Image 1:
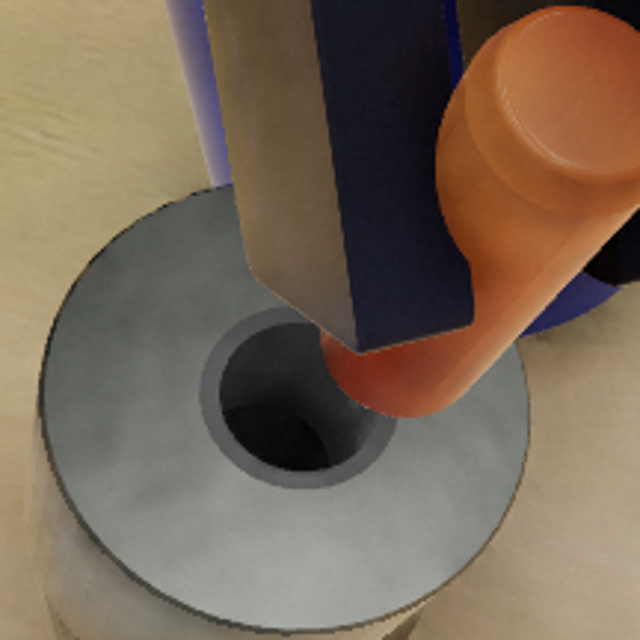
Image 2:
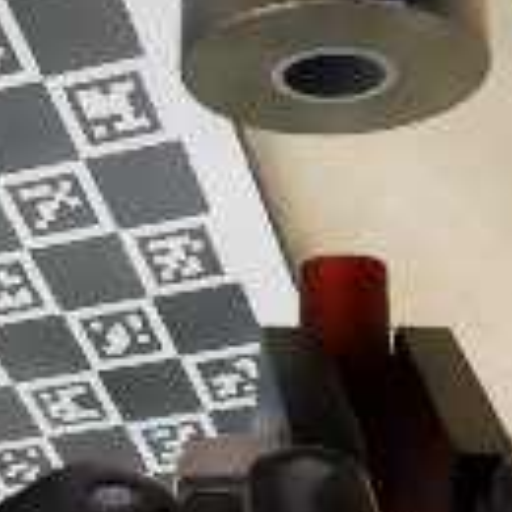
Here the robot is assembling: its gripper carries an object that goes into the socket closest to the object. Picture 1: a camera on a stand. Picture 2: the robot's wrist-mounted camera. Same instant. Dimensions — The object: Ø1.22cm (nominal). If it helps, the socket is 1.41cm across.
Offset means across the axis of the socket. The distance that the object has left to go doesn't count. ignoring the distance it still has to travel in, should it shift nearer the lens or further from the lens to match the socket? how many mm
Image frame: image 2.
nearer the lens, 4.8 mm
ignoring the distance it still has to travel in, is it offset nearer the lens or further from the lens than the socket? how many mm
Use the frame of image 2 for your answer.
further from the lens, 4.8 mm
